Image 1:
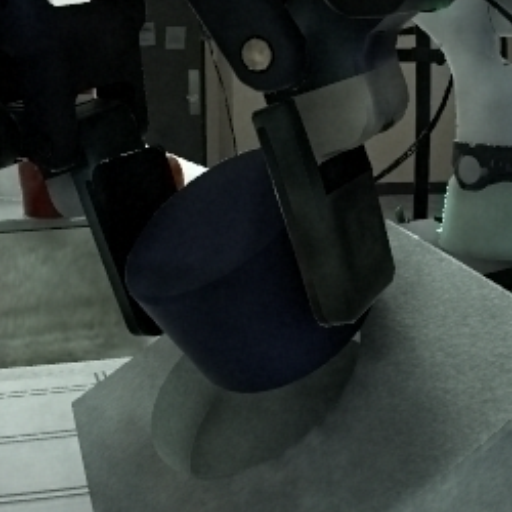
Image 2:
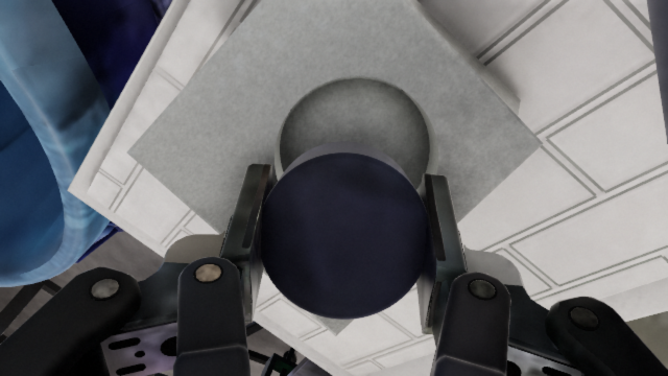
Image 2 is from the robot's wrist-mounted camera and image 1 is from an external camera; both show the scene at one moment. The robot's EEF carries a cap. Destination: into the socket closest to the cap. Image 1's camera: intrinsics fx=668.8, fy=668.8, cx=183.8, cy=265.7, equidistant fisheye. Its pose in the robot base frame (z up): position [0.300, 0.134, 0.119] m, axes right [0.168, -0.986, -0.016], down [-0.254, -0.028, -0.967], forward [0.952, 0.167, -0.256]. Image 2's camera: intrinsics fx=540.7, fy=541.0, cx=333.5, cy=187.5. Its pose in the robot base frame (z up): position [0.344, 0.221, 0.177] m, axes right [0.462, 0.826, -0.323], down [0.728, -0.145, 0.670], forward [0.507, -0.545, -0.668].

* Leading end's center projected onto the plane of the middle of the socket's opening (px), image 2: (344, 211)
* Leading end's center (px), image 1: (285, 311)
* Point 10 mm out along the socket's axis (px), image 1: (223, 341)
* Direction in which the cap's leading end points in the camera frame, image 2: [0.02, -0.19, 0.98]
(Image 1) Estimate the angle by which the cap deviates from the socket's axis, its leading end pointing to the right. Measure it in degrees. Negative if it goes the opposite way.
1
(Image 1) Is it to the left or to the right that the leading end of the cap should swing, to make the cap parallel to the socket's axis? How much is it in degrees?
Left, 1°
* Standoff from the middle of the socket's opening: 1.5 mm
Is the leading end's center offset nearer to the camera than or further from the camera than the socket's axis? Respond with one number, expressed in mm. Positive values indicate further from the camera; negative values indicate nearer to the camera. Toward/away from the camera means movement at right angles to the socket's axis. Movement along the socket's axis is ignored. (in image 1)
8.5
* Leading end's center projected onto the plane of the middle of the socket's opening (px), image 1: (288, 316)
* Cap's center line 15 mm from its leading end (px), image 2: (343, 226)
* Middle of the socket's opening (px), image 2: (356, 160)
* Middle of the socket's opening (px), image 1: (249, 375)
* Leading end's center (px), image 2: (344, 213)
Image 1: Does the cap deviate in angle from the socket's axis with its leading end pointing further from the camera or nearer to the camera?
Further
